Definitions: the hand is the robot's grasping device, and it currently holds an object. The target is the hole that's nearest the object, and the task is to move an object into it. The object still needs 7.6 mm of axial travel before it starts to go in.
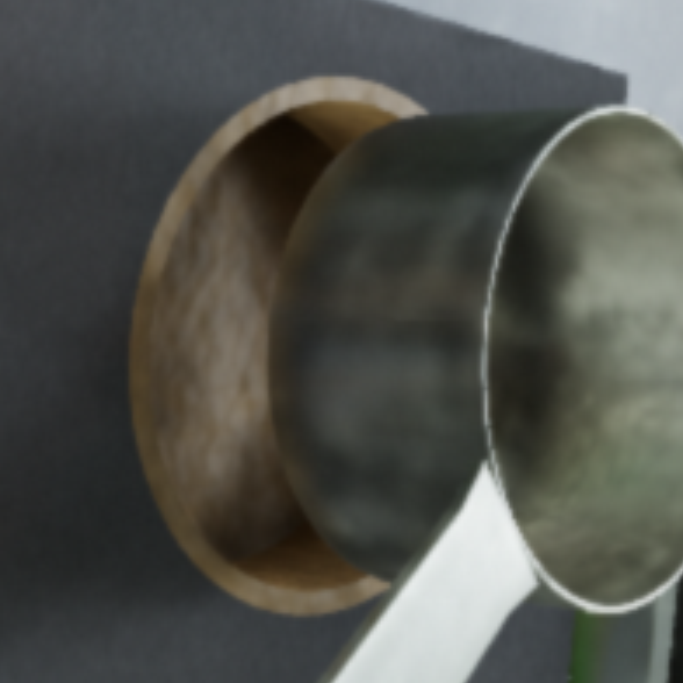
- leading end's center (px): x=404, y=347
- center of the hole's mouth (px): x=337, y=343
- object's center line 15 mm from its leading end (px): x=540, y=352
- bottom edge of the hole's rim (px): x=310, y=591
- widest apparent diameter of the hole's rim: 492 px
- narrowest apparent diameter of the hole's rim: 343 px
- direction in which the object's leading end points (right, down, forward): [-0.79, 0.04, 0.61]
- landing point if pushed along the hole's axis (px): x=344, y=340
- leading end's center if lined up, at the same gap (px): x=397, y=350
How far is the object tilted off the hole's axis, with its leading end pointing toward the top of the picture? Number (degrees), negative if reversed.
-3
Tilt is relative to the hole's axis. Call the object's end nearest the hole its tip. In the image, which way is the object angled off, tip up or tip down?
Tip down
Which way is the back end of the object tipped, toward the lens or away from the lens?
Away from the lens
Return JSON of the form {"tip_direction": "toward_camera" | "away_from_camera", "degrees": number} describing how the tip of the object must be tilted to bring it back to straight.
{"tip_direction": "away_from_camera", "degrees": 4}
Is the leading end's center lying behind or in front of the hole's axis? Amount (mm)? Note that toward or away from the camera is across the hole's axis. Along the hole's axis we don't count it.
0.9 mm behind
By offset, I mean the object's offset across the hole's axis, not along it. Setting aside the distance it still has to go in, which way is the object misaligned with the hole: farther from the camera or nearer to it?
Farther
